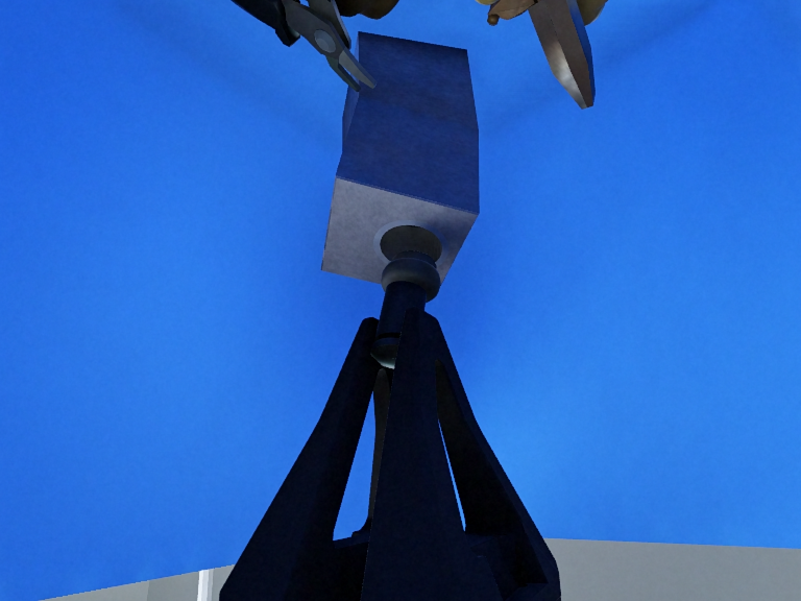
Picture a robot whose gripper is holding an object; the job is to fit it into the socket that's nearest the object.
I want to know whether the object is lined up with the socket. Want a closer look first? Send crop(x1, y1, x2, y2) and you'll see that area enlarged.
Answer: crop(350, 190, 510, 350)
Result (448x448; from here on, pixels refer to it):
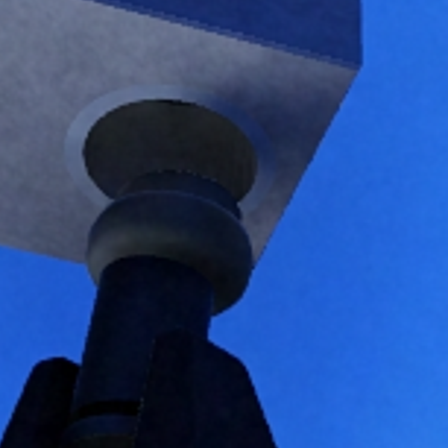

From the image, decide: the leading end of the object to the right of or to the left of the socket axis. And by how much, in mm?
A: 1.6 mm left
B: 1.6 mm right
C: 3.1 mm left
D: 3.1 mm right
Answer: B

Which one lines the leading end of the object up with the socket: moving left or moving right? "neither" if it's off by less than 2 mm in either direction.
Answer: neither

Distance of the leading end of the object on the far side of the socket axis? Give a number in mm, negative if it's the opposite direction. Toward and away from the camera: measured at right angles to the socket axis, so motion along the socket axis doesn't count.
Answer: -2.0

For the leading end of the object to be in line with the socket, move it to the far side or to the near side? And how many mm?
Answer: far side, 2.0 mm
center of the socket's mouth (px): (170, 162)
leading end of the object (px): (178, 205)
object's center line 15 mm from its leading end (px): (163, 308)
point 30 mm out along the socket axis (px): (146, 365)
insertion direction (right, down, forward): [0.10, -0.80, 0.59]
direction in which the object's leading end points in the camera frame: [0.13, -0.80, 0.59]
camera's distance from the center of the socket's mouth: 15.2 cm
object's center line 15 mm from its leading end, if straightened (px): (167, 308)
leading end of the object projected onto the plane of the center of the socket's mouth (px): (184, 152)
